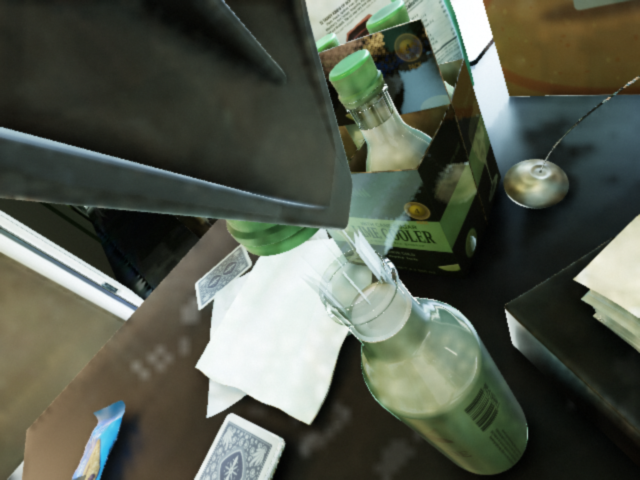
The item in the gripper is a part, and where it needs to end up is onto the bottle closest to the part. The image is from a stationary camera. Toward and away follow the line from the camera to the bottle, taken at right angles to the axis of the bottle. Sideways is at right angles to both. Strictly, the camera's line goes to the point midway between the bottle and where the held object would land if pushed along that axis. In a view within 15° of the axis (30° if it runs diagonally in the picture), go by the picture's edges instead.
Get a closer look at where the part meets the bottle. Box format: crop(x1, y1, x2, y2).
crop(200, 150, 390, 340)
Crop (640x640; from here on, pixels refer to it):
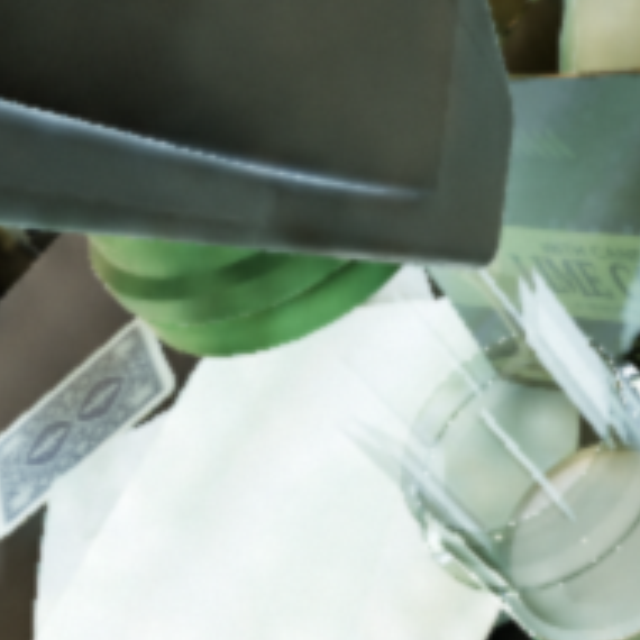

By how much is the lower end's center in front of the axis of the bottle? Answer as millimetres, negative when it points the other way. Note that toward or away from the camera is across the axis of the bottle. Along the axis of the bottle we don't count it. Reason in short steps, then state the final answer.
Lower end at [290, 229], bottle at [433, 346]
Gap along the axis ≈ 17.8 mm
Pushed straight on, it lands at [416, 367]
Its miss has a component of 4.3 px toward the viewer
Scale that way ≈ 7.27 px/mm
Offset = 4.3 / 7.27 = 0.6 mm
Answer: 0.6

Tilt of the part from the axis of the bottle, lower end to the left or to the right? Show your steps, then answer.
Lower end at [290, 229]
10 mm back along its center line: [225, 128]
If it were straight, that would be at [207, 136]
The difference has a component of 19.4 px to the right
At about 14.24 px/mm, that's 19.4 / 14.24 = 1.4 mm
Its rear end leans asin(1.4 / 10) = 8° that way, so its lower end points to the left
Answer: Left

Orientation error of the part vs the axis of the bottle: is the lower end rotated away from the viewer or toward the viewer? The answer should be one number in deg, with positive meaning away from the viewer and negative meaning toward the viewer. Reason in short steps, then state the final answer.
Lower end at [290, 229]
10 mm back along its center line: [225, 128]
If it were straight, that would be at [207, 136]
The difference has a component of 4.5 px toward the viewer
At about 5.69 px/mm, that's 4.5 / 5.69 = 0.8 mm
Its rear end leans asin(0.8 / 10) = 5° that way, so its lower end points away from the viewer
Answer: 5

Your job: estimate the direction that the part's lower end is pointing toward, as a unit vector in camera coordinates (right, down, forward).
[0.40, 0.67, 0.63]

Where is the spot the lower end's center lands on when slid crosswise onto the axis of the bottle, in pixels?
[310, 206]
